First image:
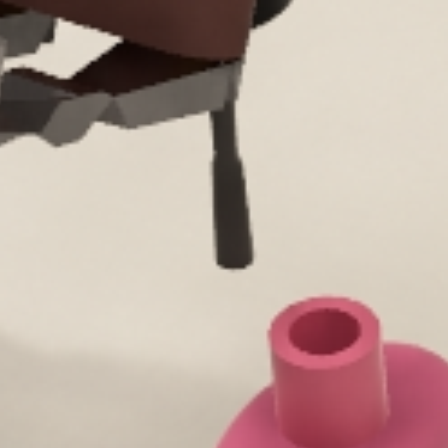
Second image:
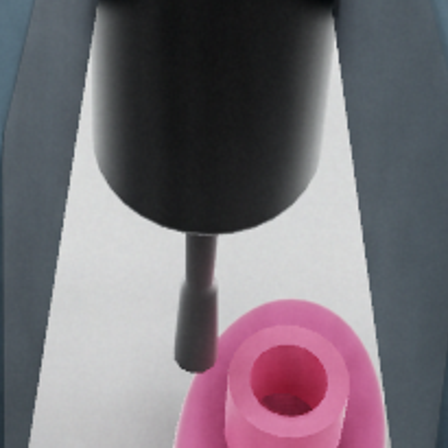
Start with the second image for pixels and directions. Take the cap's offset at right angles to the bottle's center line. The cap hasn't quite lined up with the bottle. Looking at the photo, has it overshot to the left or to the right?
It has overshot to the left.
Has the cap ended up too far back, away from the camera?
No
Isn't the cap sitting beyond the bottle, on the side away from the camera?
No
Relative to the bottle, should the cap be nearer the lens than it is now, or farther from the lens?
Farther
